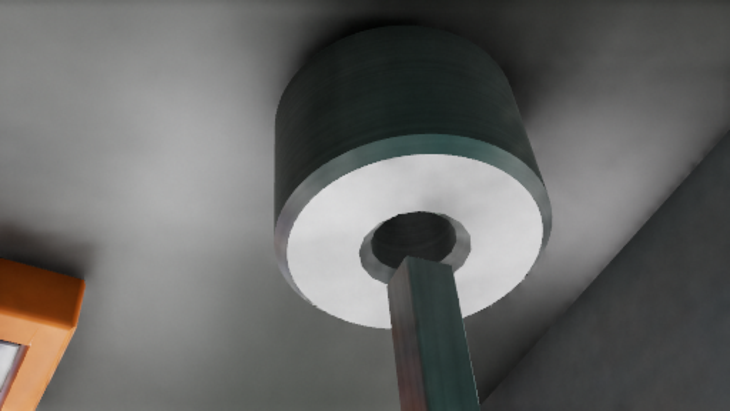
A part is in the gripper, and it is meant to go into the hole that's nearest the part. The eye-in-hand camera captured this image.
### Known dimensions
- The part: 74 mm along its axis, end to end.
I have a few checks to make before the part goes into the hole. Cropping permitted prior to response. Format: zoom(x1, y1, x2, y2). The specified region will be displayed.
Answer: zoom(300, 130, 580, 410)
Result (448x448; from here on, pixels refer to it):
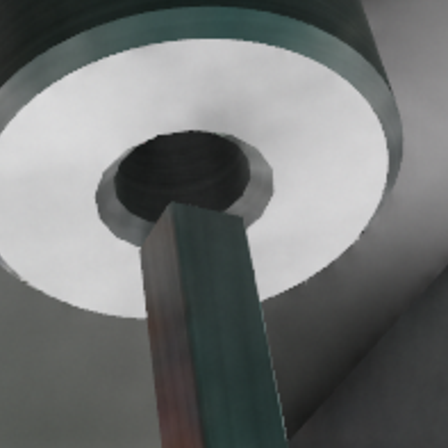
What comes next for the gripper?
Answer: It's lined up and straight, so push it straight in.
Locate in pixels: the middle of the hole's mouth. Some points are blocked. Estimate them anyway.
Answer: (184, 194)
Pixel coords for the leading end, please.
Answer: (190, 231)
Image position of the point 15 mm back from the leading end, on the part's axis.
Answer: (211, 364)
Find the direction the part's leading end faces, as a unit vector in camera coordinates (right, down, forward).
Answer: [-0.07, -0.71, 0.70]
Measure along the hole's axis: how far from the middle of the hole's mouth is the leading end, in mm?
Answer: 5.0 mm
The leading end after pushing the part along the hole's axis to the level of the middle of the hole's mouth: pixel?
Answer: (184, 192)
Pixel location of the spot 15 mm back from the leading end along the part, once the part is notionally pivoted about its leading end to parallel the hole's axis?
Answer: (212, 363)
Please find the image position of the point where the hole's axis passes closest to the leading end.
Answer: (191, 232)
